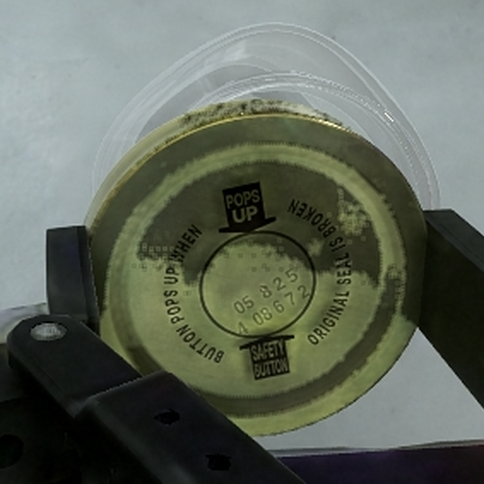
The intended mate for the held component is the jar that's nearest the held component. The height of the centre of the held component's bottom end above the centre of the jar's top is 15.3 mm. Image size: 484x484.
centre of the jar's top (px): [288, 218]
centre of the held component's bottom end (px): [243, 263]
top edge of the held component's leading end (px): [255, 98]
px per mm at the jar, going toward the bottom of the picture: 4.7
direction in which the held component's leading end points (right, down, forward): [-0.04, -0.31, 0.95]
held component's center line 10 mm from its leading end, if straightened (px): [248, 273]
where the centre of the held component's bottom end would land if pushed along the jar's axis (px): [236, 250]
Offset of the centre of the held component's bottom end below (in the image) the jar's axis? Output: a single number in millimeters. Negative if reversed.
+7
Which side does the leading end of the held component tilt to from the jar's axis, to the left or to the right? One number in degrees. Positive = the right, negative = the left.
-8
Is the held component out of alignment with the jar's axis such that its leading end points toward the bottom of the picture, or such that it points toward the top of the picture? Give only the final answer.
up
